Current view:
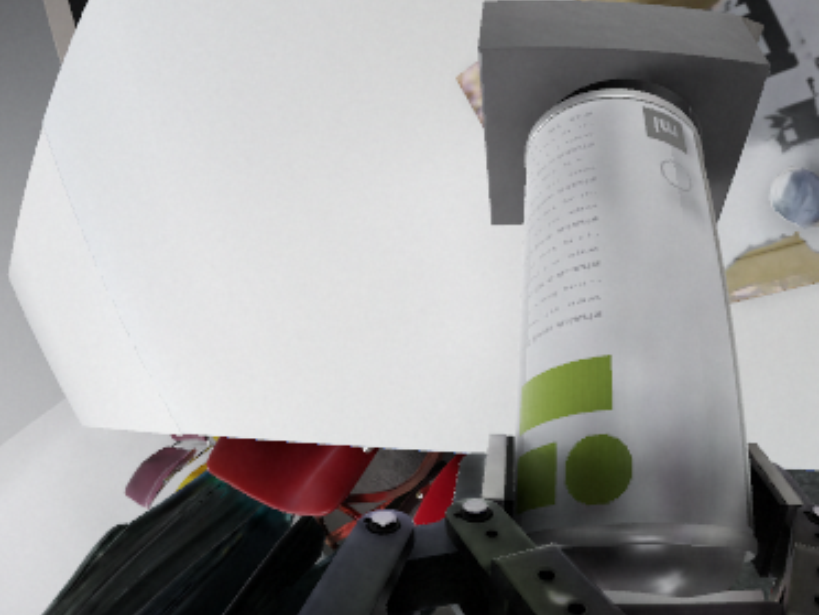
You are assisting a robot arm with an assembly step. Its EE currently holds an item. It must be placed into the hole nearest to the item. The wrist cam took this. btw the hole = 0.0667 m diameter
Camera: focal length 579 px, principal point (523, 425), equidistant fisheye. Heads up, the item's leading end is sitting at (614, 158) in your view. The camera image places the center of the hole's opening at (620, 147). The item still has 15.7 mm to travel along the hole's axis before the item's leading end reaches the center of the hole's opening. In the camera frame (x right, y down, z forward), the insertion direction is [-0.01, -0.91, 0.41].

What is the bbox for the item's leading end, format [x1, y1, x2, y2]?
[525, 88, 701, 214]

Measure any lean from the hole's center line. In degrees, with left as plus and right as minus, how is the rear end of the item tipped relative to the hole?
+3°

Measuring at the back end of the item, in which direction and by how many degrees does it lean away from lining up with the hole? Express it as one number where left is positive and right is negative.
+3°

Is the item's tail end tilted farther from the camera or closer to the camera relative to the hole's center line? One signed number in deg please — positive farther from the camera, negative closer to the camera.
3

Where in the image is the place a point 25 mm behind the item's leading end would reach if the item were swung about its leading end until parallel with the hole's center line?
(621, 203)

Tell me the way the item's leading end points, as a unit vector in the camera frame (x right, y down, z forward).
[0.04, -0.94, 0.35]

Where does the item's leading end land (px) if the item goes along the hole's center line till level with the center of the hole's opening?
(609, 133)

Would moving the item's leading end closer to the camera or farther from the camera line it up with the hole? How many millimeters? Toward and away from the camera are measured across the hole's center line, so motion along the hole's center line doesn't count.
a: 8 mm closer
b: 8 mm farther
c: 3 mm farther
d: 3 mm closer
b

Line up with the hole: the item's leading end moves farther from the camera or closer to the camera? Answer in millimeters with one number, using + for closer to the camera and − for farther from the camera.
-8

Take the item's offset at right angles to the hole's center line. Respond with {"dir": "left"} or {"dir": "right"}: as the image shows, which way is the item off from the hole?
{"dir": "left"}

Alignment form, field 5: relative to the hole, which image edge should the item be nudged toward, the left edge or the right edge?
Right edge

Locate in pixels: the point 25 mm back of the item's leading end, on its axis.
(618, 206)

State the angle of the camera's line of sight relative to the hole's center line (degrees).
39
